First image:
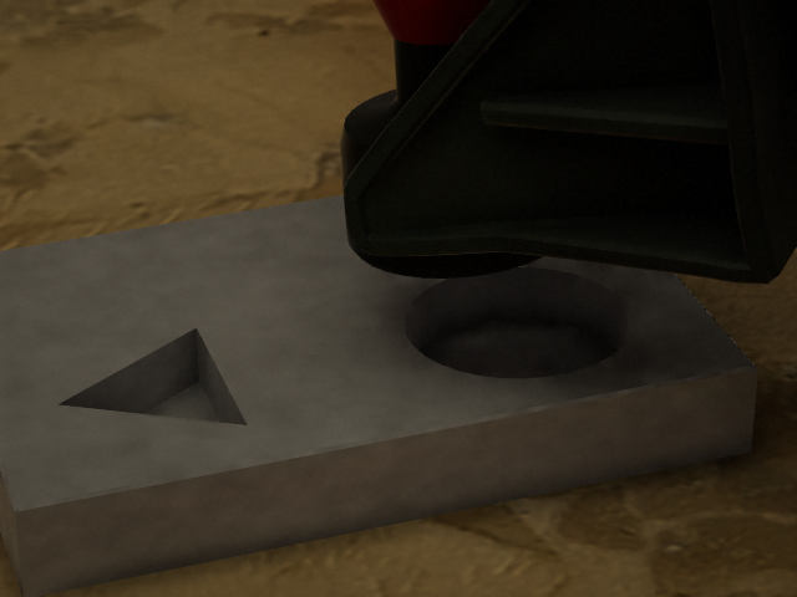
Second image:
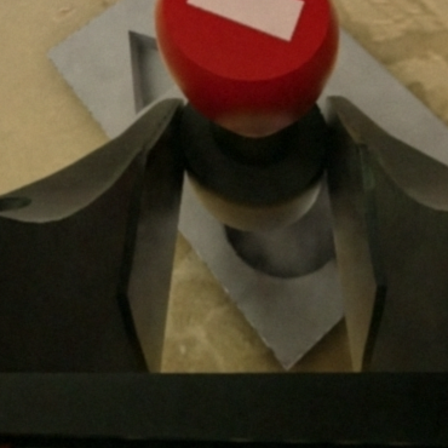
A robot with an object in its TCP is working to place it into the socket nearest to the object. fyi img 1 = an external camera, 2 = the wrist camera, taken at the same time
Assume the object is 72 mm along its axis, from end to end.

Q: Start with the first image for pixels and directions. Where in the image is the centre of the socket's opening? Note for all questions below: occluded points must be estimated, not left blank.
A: [518, 321]
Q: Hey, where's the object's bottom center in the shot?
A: [462, 234]
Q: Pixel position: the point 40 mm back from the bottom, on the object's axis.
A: [446, 15]
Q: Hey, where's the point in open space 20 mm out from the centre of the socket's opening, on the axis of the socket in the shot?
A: [521, 222]
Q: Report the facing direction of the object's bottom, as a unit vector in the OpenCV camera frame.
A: [0.08, 0.90, 0.44]
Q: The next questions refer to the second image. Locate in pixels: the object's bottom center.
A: [254, 164]
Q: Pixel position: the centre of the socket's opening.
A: [281, 208]
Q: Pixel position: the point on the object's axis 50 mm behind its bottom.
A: [243, 72]
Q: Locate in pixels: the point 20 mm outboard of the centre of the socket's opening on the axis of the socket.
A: [277, 193]
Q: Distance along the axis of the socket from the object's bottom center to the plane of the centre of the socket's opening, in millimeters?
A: 19 mm
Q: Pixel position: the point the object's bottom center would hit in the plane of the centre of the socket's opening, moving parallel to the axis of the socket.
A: [260, 181]
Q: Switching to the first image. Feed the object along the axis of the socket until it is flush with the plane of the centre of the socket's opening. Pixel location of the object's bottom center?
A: [461, 330]
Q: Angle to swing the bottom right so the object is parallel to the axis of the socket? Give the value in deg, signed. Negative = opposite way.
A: -5
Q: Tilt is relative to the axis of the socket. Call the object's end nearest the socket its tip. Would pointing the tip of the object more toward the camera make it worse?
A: Yes
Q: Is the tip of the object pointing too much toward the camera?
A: Yes
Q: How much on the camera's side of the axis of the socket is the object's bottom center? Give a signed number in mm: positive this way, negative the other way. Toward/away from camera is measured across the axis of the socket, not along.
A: 3
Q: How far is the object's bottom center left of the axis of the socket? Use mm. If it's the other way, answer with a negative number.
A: 10
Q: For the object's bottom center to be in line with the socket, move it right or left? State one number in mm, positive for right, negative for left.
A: 10
